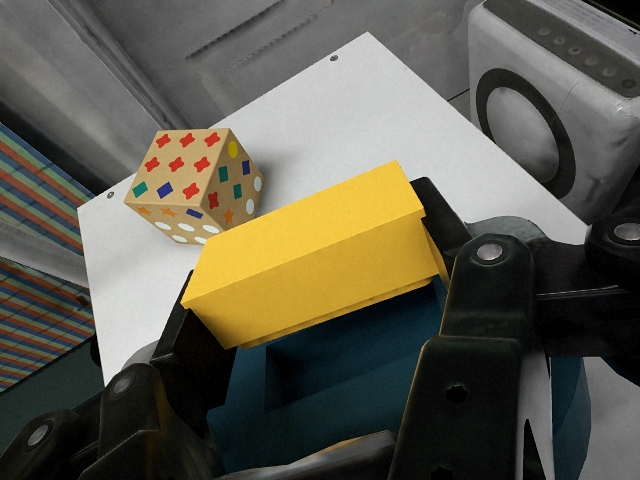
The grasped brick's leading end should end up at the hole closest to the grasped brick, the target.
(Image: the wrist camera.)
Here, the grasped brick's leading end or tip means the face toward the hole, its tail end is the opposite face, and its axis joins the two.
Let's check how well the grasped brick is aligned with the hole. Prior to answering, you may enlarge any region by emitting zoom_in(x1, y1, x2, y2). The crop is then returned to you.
zoom_in(150, 120, 510, 480)
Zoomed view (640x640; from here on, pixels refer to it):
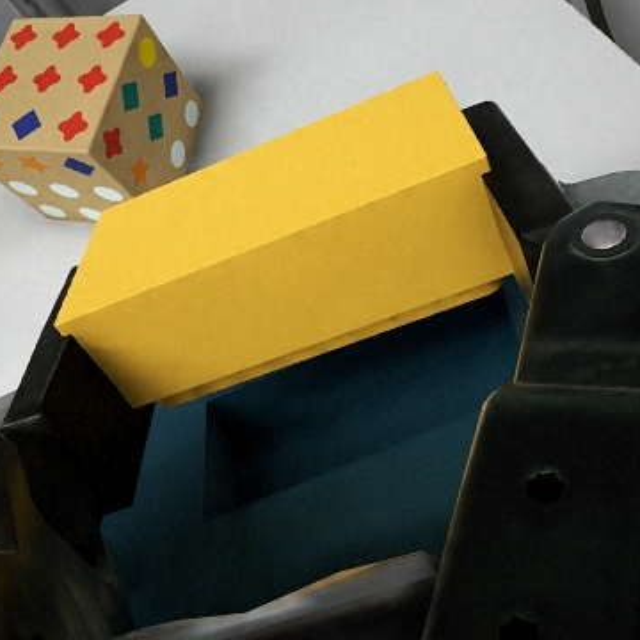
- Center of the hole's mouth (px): (366, 389)
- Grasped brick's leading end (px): (320, 300)
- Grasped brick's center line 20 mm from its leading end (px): (269, 208)
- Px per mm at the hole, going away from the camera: 3.3
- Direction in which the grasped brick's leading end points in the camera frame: [0.41, 0.78, 0.48]
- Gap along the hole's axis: 21.9 mm
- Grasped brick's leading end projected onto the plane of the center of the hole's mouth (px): (364, 398)
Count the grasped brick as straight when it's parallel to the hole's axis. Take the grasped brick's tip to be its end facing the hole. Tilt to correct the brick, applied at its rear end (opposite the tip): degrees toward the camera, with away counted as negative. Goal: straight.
-7°
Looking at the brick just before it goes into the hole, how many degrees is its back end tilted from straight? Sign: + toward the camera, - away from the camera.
+7°
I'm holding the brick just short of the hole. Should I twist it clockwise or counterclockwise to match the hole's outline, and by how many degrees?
Counterclockwise, 8 degrees.
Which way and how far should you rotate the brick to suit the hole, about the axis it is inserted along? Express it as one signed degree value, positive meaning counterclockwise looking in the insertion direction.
+8°
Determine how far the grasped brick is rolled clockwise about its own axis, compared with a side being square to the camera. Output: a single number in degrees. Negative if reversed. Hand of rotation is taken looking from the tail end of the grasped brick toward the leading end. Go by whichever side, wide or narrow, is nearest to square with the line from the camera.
15
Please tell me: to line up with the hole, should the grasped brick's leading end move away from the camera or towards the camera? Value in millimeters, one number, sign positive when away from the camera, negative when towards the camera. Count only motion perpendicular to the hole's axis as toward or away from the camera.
2.2
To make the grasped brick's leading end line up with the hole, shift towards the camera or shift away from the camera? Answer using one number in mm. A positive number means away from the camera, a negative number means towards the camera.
2.2
